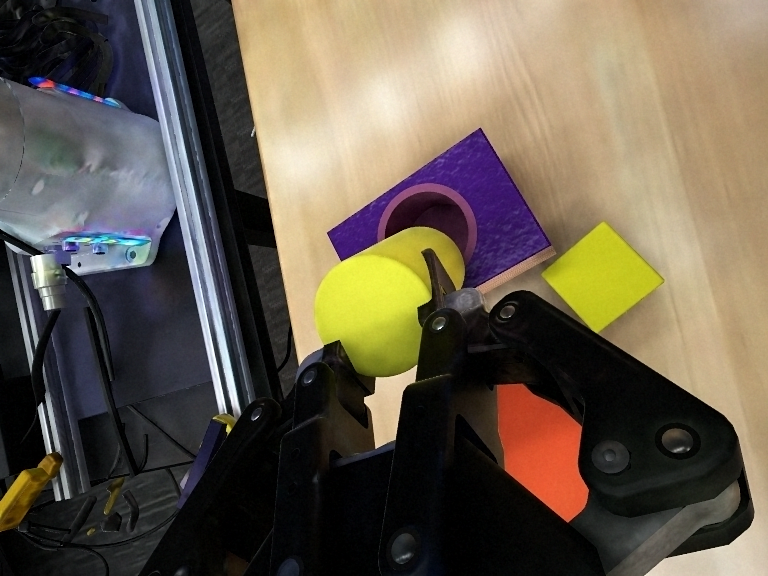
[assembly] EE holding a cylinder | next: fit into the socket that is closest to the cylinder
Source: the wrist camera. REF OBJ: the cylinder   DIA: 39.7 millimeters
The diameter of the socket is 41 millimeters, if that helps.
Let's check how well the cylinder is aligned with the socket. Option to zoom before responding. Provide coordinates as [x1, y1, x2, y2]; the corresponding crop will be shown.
[260, 90, 520, 350]
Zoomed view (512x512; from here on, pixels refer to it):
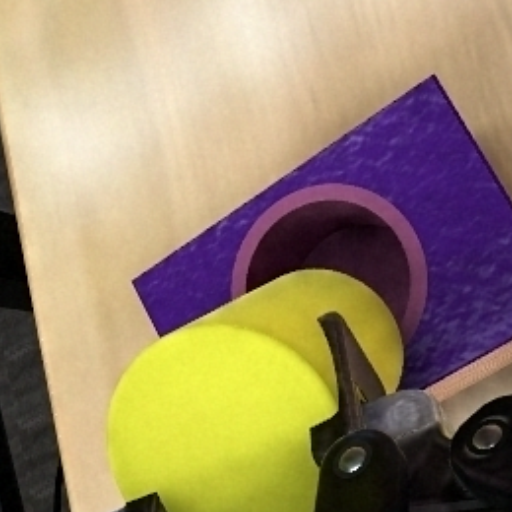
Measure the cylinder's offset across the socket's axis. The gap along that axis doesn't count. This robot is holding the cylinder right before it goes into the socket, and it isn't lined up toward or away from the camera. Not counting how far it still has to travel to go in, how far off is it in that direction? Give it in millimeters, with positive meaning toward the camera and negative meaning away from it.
+4.3 mm
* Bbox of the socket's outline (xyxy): [245, 200, 410, 371]
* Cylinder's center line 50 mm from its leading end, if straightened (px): (234, 343)
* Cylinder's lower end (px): (317, 353)
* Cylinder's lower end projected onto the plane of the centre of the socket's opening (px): (325, 354)
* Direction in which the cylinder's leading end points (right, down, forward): [0.27, -0.23, 0.93]
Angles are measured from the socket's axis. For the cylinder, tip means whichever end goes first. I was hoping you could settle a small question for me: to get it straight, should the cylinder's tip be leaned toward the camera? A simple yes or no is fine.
Yes
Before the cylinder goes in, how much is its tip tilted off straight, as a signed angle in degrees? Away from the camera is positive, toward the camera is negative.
+9°
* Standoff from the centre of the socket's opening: 6.2 mm
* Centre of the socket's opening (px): (325, 285)
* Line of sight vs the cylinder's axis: 16°
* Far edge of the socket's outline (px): (248, 268)
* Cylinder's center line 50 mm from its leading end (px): (263, 408)
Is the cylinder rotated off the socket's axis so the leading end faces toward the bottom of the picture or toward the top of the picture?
Up
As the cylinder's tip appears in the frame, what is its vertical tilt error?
Tip tilted up
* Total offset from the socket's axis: 16.5 mm
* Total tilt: 15°
